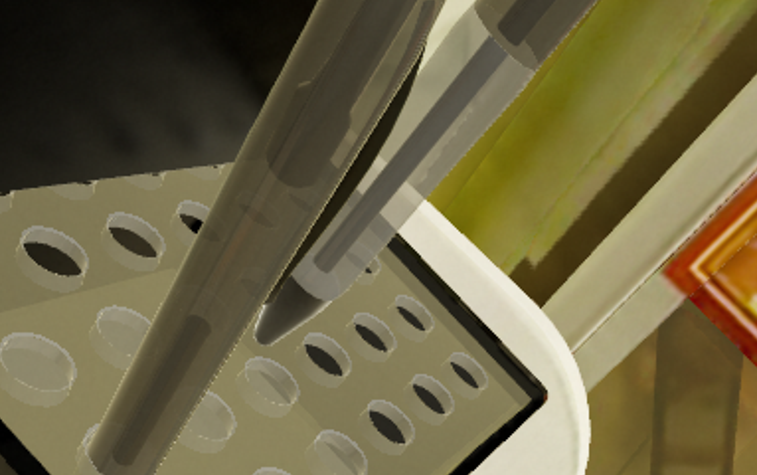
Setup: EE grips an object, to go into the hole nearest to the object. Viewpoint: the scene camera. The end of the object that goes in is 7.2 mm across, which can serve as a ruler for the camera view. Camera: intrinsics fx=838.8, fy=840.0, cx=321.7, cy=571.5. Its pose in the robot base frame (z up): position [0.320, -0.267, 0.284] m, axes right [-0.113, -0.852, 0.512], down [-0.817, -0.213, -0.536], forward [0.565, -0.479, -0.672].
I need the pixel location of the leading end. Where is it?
(260, 340)
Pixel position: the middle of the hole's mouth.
(204, 413)
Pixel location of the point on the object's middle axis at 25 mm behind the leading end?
(353, 225)
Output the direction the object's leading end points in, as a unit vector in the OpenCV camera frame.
[-0.57, 0.46, 0.68]
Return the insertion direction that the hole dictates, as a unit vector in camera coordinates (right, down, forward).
[-0.51, 0.54, 0.67]
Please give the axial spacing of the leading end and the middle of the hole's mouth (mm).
15.9
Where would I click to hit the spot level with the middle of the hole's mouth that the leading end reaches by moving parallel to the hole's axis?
(218, 405)
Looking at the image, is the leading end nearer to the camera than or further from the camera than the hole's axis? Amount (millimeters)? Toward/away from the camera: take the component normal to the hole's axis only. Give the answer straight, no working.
3.8 mm further
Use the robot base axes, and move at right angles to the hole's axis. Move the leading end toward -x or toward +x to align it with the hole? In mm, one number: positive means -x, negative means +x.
+3.0
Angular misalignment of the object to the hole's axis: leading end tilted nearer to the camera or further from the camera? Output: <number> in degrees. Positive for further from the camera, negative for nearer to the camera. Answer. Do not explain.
+2.3
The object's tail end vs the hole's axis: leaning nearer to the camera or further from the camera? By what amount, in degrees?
2.3° nearer
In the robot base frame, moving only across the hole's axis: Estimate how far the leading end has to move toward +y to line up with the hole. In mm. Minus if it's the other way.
+2.7
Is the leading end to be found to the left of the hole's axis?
No
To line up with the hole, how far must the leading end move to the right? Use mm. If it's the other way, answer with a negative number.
-1.3
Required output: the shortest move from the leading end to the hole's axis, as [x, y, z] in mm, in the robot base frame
[-3.0, 2.7, 0.0]
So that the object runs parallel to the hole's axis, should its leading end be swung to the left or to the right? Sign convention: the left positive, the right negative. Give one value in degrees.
-5.1
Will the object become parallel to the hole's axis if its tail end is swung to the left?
Yes
